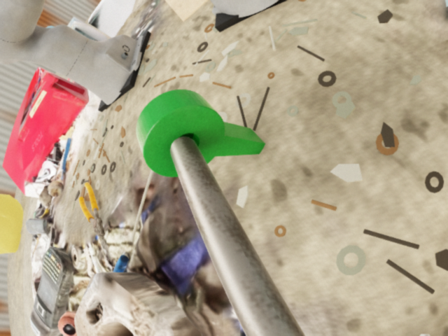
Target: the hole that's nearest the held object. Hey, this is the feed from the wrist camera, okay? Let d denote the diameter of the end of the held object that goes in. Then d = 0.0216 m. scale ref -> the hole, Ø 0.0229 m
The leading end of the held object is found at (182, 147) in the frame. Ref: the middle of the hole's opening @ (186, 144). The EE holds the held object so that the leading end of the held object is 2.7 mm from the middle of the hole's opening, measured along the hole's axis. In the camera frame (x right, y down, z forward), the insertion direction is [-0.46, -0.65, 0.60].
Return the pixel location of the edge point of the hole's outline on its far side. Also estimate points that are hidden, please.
(191, 153)
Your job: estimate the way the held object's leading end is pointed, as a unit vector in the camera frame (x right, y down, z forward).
[-0.37, -0.59, 0.72]
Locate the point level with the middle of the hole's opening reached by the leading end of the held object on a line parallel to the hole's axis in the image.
(181, 145)
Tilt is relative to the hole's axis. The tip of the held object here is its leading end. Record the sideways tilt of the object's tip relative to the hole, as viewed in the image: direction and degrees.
Right, 3°
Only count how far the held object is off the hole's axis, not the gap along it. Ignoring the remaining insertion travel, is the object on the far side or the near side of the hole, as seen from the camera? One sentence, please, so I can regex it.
It is on the near side.
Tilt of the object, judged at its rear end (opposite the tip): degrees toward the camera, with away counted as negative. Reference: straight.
9°
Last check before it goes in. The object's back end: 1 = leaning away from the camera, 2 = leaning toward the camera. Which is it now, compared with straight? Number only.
2
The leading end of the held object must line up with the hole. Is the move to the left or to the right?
right
